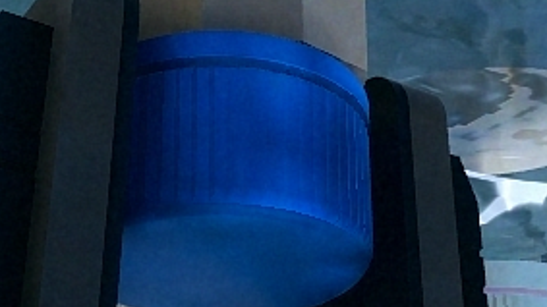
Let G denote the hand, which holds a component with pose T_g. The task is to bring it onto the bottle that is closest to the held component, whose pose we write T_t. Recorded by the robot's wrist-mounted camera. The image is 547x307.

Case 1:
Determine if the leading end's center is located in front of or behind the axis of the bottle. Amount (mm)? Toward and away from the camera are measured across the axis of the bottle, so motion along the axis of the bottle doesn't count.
0.3 mm in front
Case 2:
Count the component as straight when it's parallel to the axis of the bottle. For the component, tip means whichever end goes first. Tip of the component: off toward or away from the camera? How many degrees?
Away, 7.6°
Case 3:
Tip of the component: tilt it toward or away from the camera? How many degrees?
Toward, 7.6°
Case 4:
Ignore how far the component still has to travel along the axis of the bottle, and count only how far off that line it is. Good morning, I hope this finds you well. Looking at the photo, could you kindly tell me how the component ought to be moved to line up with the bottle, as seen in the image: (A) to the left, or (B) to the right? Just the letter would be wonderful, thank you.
B
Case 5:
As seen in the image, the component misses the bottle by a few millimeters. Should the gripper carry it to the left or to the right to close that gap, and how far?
To the right, 3.1 mm
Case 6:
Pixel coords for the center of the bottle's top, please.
[250, 89]
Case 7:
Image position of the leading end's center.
[219, 110]
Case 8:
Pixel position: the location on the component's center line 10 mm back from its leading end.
[219, 197]
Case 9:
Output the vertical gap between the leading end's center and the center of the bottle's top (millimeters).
2.5
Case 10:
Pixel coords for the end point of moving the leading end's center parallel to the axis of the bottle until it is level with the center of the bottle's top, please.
[220, 88]
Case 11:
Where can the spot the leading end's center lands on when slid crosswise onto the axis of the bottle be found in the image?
[250, 112]
